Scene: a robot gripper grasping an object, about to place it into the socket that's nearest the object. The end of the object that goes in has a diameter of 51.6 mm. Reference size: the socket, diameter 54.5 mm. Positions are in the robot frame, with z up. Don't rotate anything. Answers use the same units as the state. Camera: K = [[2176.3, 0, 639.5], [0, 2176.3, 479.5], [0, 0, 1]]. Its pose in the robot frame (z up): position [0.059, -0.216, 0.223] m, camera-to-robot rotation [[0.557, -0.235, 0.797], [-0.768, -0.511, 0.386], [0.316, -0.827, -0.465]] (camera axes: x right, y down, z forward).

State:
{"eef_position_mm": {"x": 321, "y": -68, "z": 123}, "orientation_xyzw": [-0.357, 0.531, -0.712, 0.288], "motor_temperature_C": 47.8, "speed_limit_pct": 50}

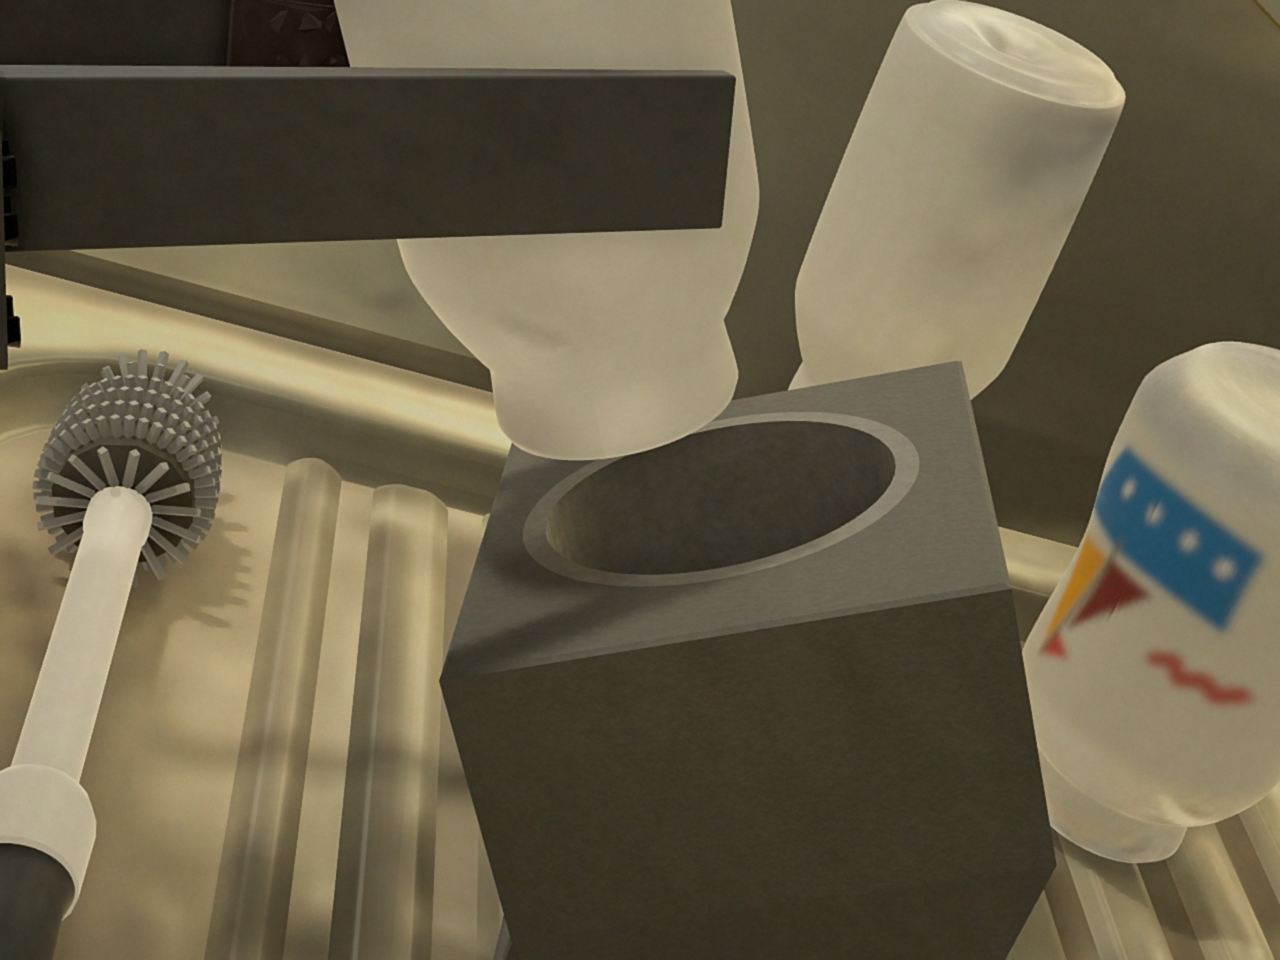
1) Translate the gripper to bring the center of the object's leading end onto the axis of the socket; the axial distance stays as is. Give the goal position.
{"x": 327, "y": -76, "z": 129}
